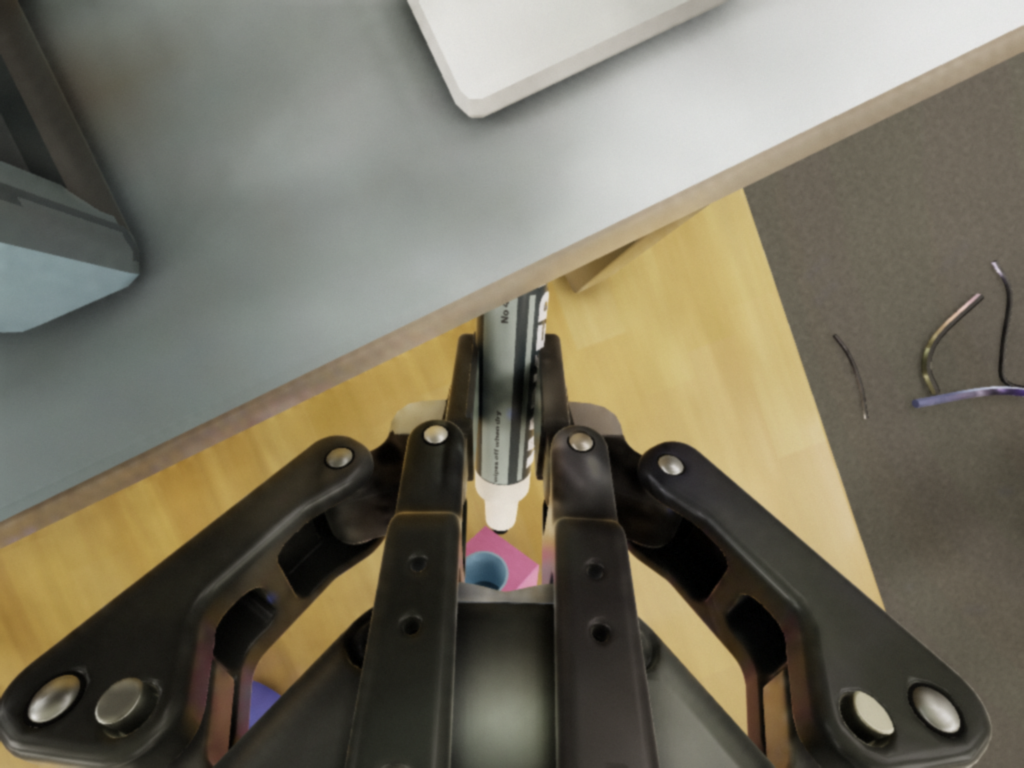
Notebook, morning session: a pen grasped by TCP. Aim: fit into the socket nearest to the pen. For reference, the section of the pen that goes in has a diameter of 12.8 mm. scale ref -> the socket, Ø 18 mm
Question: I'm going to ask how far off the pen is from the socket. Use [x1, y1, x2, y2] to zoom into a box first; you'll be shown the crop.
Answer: [390, 400, 630, 640]
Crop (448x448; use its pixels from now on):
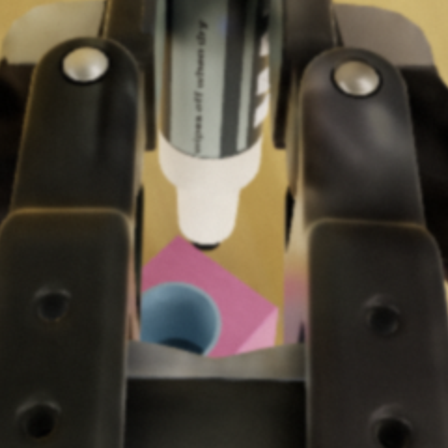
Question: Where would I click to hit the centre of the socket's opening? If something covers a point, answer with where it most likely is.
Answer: (173, 323)
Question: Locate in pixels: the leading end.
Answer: (205, 244)
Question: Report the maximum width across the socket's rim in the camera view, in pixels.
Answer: 87 px
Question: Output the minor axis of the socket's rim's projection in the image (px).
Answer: 78 px
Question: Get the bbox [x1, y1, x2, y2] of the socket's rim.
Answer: [130, 285, 216, 363]
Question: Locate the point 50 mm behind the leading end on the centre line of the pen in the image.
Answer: (215, 34)
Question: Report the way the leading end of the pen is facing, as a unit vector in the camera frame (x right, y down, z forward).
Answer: [-0.05, 0.85, 0.53]
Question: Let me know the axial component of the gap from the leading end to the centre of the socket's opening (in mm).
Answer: 26 mm
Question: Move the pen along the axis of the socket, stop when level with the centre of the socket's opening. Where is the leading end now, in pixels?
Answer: (202, 323)
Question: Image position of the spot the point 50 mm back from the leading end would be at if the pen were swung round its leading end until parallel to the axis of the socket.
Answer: (212, 44)
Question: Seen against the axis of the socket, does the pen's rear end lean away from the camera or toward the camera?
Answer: Away
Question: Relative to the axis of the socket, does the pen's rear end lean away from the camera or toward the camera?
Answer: Away
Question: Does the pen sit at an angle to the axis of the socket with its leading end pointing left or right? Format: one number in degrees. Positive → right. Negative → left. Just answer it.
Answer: -1
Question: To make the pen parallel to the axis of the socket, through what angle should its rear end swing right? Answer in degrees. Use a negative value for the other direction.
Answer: -1
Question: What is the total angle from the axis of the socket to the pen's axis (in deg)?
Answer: 3 deg
